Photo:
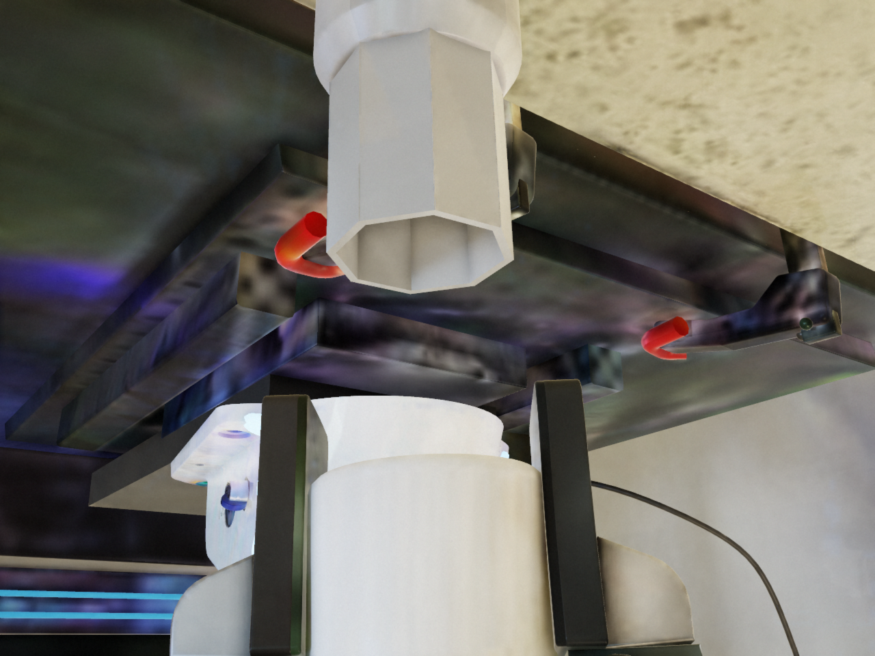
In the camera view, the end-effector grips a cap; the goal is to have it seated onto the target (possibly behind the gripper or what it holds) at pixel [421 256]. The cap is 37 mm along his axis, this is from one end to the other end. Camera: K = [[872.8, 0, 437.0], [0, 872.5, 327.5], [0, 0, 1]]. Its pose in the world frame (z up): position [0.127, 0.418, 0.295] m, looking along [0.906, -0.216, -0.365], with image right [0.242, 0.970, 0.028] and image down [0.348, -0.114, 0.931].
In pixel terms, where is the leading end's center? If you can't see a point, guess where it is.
(427, 478)

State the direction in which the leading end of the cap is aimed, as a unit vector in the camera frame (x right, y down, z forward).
[-0.05, -0.92, 0.38]

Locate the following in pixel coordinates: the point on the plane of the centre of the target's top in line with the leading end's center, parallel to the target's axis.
(422, 266)

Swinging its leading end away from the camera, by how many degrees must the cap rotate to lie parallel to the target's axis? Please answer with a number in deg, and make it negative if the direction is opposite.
-1

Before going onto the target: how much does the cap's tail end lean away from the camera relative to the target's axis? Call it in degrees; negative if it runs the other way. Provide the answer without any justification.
-1

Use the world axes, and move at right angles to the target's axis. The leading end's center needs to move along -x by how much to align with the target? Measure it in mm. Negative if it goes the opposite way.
3.8

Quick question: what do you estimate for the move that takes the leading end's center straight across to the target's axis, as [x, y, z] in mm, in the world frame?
[-3.8, 0.9, 0.0]

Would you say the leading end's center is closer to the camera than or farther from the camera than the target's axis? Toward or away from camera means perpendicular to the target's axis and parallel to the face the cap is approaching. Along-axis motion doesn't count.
Farther

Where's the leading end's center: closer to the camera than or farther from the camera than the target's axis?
Farther

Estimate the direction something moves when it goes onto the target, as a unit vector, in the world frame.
[0.00, 0.00, -1.00]

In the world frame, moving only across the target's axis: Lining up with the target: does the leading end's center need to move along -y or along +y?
+y

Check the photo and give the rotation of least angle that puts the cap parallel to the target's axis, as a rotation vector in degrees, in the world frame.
[1, 1, 0]
